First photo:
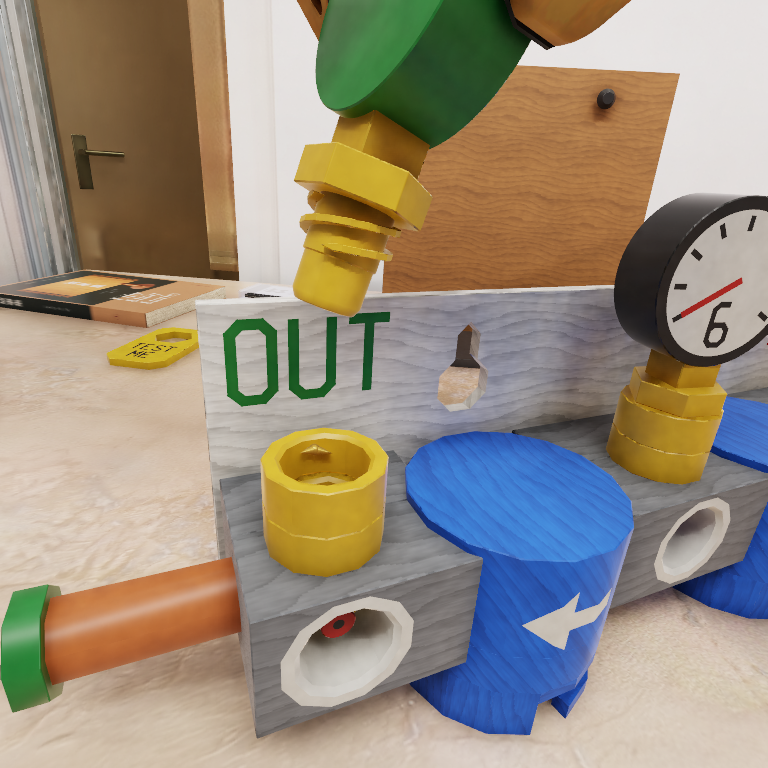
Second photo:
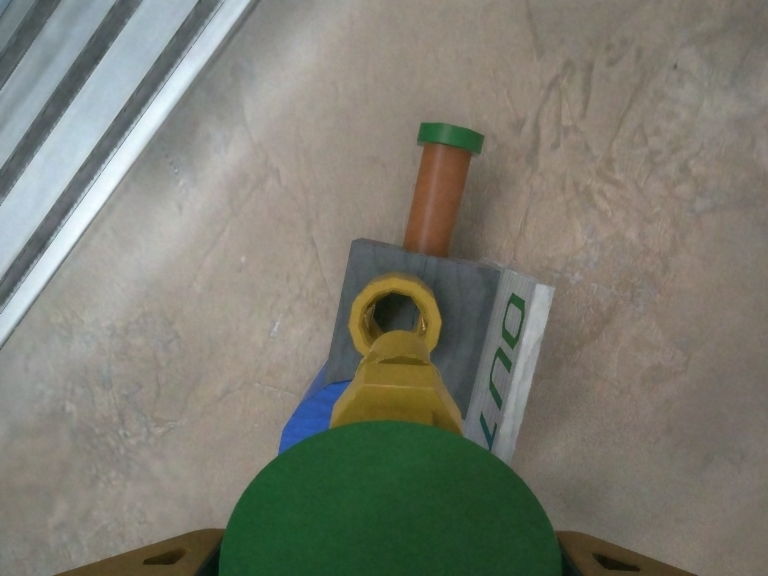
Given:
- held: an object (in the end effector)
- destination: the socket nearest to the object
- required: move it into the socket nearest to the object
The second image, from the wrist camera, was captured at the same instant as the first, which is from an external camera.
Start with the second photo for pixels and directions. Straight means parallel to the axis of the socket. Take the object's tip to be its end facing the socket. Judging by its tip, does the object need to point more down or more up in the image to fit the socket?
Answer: down
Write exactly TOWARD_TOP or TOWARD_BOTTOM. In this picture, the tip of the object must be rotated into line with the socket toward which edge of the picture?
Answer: TOWARD_BOTTOM
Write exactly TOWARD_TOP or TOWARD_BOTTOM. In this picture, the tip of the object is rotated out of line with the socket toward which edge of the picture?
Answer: TOWARD_TOP
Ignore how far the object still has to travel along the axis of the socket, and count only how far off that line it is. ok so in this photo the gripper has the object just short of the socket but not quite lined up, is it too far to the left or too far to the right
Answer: too far to the right
